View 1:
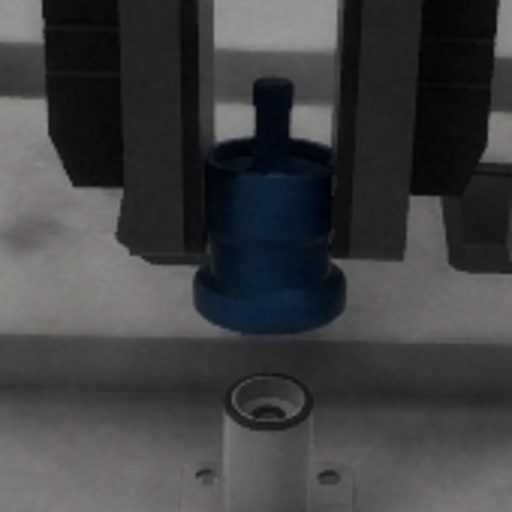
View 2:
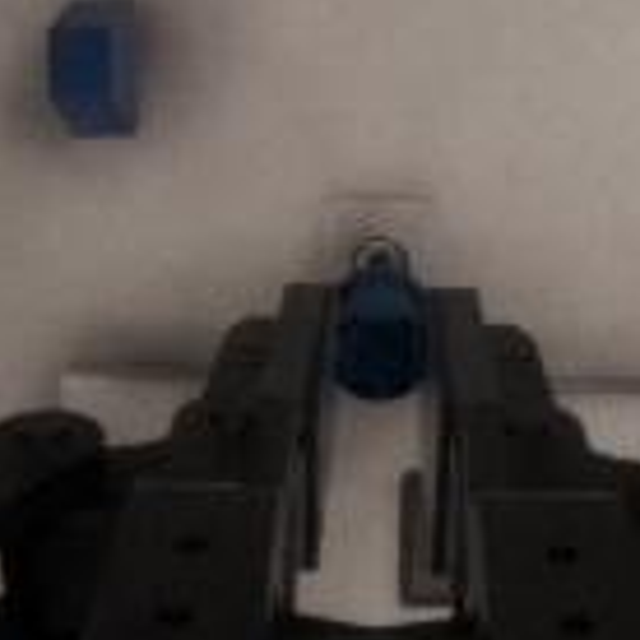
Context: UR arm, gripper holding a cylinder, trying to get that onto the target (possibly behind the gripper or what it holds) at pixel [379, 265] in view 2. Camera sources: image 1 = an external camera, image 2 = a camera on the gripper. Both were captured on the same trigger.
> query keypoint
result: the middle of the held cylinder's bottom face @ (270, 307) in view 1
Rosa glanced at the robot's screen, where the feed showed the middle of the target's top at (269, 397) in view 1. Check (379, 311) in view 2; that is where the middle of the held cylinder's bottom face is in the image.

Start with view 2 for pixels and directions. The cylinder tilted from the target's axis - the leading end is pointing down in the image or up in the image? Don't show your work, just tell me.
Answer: Up

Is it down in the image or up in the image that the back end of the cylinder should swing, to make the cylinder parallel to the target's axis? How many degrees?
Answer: 14.3° up

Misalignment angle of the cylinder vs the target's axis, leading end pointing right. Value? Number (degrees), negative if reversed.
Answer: 0.4

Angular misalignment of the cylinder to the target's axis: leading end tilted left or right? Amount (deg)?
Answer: 0.4° right

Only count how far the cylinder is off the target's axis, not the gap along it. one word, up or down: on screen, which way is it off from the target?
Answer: down
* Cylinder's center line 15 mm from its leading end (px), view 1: (272, 157)
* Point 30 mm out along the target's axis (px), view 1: (272, 122)
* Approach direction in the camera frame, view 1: [-0.06, 0.83, 0.56]
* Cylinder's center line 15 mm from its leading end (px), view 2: (378, 357)
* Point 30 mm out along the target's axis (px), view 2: (379, 295)
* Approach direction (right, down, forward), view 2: [-0.01, -0.07, 1.00]
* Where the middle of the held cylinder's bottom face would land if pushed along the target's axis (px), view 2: (379, 304)
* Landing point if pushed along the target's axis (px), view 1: (269, 360)
